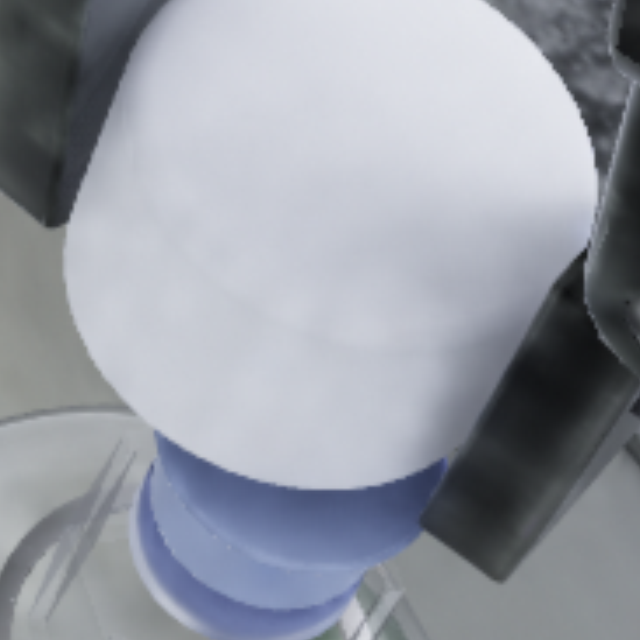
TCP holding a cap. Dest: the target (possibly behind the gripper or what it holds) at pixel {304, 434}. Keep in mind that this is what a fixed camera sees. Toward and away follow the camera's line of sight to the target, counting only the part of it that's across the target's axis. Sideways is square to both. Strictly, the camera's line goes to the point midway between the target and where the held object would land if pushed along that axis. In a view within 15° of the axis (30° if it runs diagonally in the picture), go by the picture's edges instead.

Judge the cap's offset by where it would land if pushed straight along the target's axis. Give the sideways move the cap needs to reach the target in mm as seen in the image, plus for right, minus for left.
+5.4 mm

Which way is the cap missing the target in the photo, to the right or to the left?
It's missing it to the left.

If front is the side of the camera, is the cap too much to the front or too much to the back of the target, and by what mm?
Too much to the back, 8.9 mm.

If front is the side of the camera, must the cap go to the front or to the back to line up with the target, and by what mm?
To the front, 8.9 mm.

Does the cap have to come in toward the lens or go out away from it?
in
